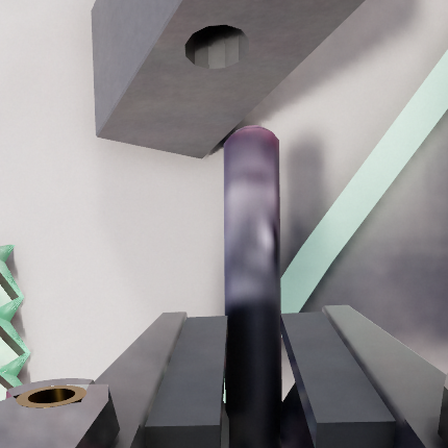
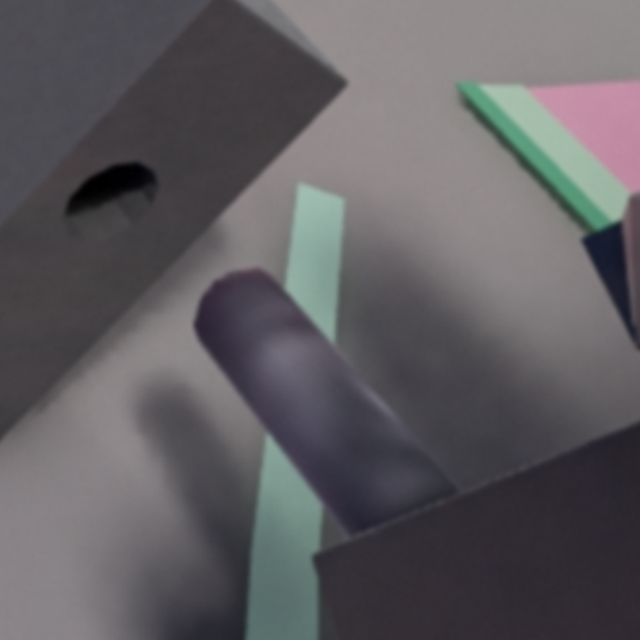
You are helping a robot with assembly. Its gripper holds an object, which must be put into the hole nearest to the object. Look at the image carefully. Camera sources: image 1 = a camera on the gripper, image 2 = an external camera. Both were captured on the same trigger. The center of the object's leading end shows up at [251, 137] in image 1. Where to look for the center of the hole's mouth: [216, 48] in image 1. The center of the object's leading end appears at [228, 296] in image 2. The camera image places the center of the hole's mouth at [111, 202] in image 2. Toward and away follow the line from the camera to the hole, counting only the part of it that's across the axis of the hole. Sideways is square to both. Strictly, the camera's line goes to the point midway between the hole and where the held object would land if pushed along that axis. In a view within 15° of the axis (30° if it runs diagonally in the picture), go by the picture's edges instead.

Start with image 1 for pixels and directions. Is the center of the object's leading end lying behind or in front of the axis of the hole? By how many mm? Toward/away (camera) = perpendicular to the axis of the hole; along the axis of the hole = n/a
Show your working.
Image 1: leading end at [251, 137], hole at [216, 48]
Image 2: leading end at [228, 296], hole at [111, 202]
Let g be the gap along the axis, d the offset away from image 1's camera, and s the offset to the right in image 1
s ≈ 6.4 mm
In image 1 it looks 14.5 mm out along the axis: 0.84 g + 0.54 d - 0.01 s = 14.5
In image 2 it looks 5.4 mm across the axis (right is positive): -0.6 d + 0.8 s = 5.4
Solving: g = 17.6 mm, d = -0.5 mm
=> in front, 0.5 mm
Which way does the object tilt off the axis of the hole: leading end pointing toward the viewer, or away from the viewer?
away
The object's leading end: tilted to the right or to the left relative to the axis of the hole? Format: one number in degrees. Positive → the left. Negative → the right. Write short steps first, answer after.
Leading end at [251, 137]
50 mm back along its center line: [251, 389]
If it were straight, that would be at [255, 394]
The difference has a component of 4.7 px to the left
At about 5.07 px/mm, that's 4.7 / 5.07 = 0.9 mm
Its rear end leans asin(0.9 / 50) = 1° that way, so its leading end points to the right
=> -1
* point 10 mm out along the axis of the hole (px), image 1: [218, 101]
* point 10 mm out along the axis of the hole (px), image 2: [148, 260]
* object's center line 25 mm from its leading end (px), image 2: [360, 463]
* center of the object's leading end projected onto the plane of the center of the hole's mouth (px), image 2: [157, 192]
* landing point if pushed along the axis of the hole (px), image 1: [249, 42]
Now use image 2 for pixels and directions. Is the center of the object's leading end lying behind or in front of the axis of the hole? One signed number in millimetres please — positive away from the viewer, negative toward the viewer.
3.6
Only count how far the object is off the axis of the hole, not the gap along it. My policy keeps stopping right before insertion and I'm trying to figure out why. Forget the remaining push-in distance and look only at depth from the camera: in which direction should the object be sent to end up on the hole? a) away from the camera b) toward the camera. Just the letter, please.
b
